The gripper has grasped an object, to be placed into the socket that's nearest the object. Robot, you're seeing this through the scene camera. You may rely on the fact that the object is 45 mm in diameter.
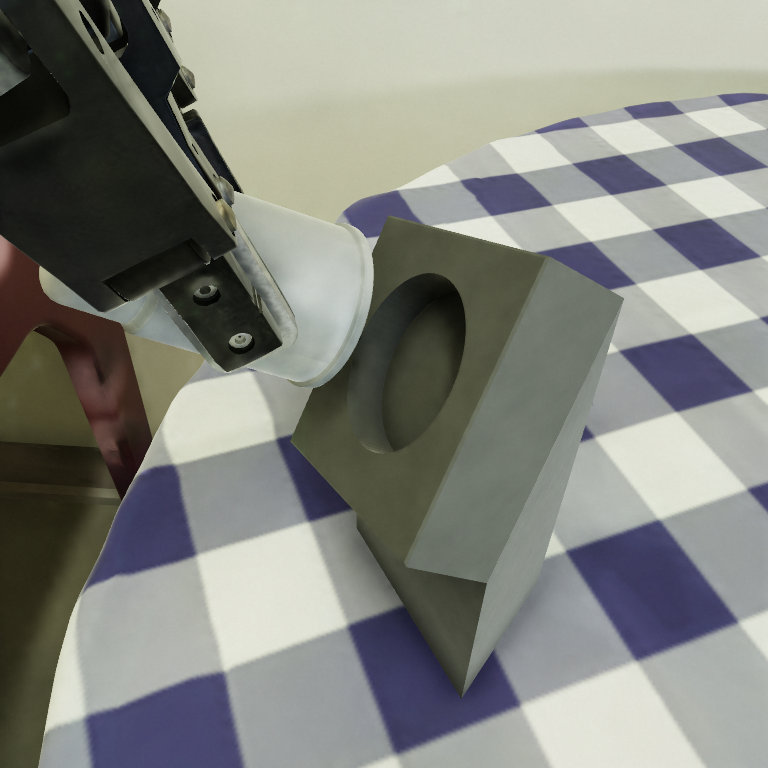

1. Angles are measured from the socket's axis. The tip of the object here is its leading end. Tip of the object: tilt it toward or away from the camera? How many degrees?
Toward, 2.6°
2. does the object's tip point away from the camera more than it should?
yes
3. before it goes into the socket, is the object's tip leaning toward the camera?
no
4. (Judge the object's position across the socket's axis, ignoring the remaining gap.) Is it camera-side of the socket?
No.
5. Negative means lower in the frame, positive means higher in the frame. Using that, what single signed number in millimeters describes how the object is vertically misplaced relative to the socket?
+6.0 mm
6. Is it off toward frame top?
Yes
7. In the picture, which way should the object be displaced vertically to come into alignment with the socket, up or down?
Down
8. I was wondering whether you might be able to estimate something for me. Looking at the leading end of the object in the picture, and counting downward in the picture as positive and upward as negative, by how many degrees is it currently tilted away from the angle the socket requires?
-4.5°
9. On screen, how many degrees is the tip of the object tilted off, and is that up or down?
4.5°, up
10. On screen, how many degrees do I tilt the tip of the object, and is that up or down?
4.5°, down
